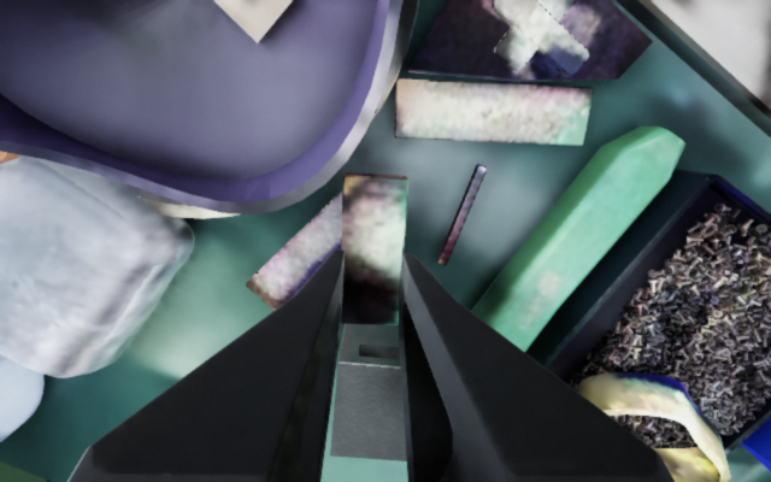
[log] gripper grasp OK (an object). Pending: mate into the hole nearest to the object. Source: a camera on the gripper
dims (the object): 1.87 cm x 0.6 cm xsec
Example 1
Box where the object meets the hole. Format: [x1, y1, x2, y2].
[200, 110, 540, 450]
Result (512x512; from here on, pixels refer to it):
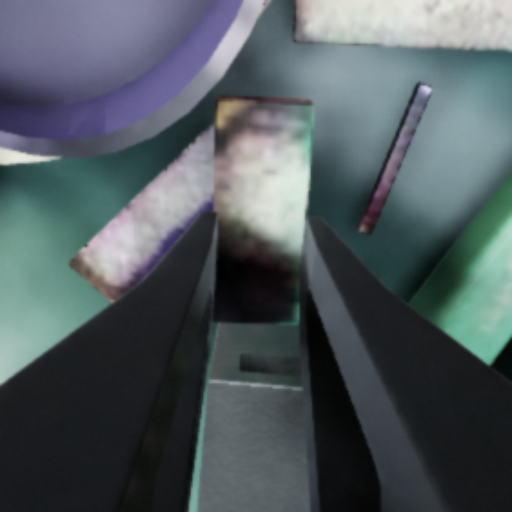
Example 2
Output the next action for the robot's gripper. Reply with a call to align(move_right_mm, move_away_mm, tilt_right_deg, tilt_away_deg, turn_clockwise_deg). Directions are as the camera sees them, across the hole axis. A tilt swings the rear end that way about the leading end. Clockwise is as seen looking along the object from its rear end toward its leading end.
align(7.2, 5.2, 3, 0, 1)
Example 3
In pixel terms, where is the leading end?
(255, 317)
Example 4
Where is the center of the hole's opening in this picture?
(281, 365)
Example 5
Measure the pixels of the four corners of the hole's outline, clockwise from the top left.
(240, 353), (322, 360), (325, 378), (239, 371)
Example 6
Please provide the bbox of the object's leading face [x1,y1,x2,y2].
[211, 309, 299, 326]
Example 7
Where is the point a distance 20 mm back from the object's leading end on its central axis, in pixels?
(259, 231)
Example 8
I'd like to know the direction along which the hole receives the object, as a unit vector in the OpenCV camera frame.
[-0.11, 0.95, 0.30]
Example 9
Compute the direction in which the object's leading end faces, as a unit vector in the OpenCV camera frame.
[-0.05, 0.95, 0.30]
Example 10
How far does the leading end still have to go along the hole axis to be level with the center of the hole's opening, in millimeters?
15 mm
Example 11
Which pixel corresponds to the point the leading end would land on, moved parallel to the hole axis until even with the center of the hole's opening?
(249, 375)
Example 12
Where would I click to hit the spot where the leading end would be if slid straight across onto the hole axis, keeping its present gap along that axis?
(289, 310)
